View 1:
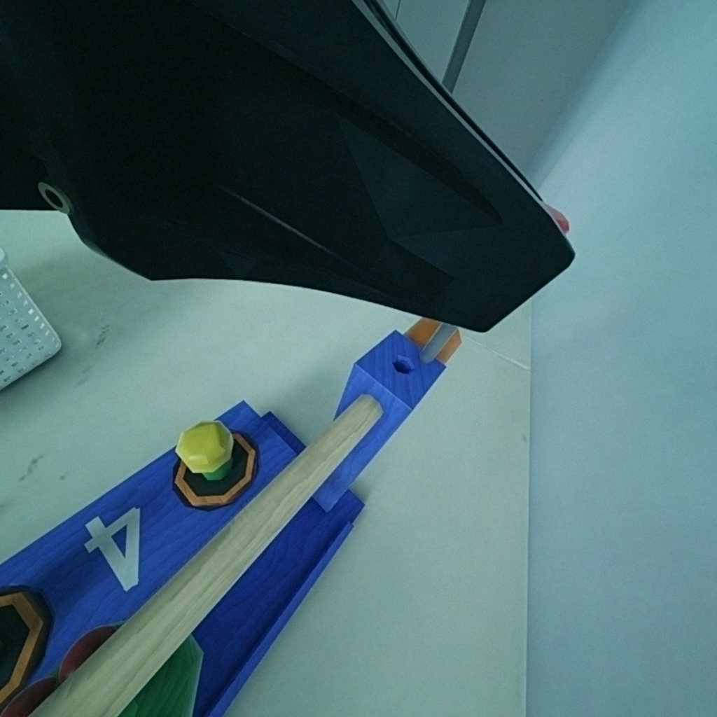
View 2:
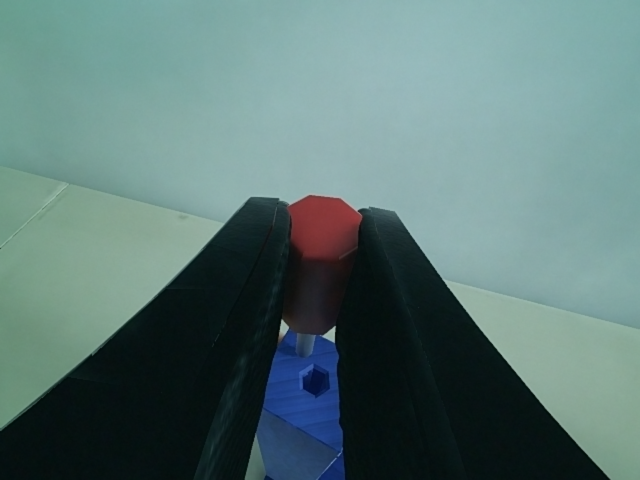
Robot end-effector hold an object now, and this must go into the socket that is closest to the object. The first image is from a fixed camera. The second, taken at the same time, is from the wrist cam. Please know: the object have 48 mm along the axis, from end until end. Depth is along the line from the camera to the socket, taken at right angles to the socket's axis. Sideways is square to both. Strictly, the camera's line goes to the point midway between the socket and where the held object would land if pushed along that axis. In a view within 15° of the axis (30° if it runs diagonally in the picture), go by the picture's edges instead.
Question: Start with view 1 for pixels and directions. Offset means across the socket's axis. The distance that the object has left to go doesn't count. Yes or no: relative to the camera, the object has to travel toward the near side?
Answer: Yes
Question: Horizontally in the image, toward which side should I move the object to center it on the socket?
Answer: The left.
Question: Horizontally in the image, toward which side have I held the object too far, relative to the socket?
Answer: The right.
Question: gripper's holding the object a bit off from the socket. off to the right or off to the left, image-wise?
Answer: to the right
